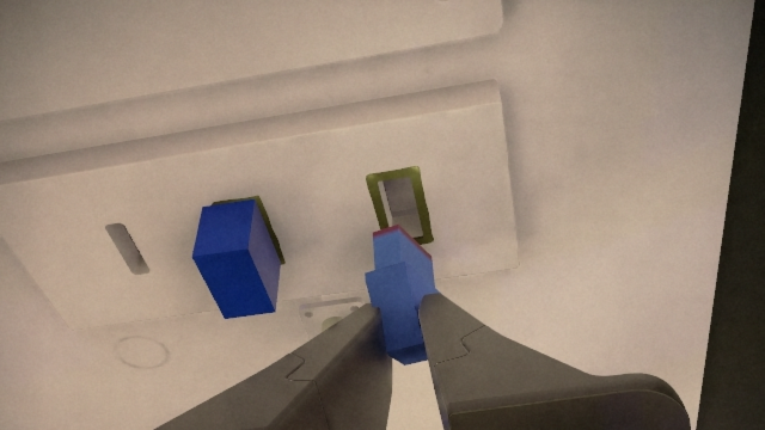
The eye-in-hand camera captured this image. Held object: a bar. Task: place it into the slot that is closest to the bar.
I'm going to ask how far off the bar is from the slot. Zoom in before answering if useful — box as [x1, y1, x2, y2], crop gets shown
[260, 170, 510, 420]
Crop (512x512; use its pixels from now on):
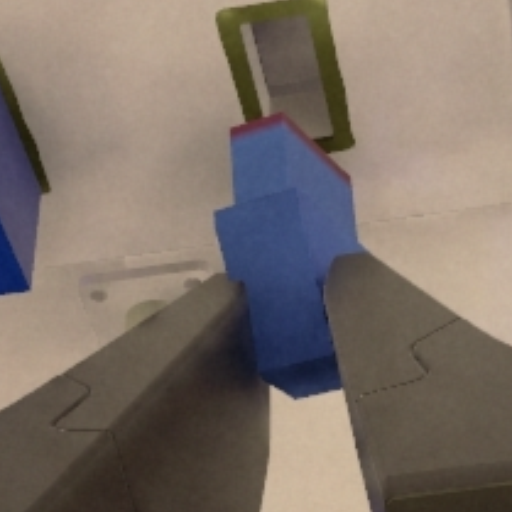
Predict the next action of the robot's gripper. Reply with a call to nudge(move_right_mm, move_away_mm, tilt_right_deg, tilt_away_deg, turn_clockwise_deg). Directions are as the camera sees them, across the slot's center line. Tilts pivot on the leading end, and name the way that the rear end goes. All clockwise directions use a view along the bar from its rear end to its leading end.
nudge(-0.1, -5.8, -2, -16, 17)
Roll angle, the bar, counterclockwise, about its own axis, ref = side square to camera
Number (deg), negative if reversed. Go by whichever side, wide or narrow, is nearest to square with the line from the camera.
23
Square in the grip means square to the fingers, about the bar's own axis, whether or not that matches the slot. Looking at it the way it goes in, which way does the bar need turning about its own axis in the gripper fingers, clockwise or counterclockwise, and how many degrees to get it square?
16° clockwise
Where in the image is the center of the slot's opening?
(288, 84)
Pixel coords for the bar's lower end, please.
(292, 153)
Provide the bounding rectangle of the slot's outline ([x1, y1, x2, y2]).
[237, 13, 335, 149]
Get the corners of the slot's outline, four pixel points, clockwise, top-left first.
(237, 24), (307, 13), (335, 140), (270, 149)
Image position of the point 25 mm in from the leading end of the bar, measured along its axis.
(313, 367)
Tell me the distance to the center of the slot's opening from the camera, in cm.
18.1 cm
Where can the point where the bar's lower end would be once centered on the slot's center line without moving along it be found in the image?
(289, 115)
